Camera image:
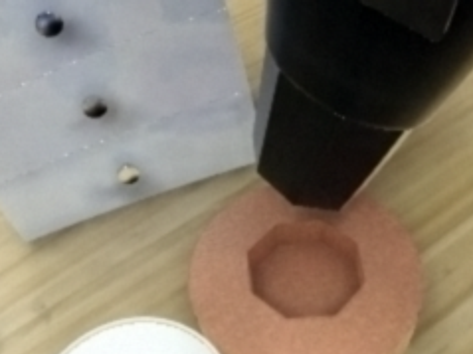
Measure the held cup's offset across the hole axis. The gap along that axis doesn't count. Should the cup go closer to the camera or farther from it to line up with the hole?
Closer
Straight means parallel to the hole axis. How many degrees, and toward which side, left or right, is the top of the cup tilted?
20.2 degrees, right
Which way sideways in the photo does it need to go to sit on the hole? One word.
left
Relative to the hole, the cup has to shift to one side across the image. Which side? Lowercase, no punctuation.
left
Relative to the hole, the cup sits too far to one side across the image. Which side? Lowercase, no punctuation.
right
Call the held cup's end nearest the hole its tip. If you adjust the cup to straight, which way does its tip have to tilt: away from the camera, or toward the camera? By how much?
Toward the camera, 11.3 degrees
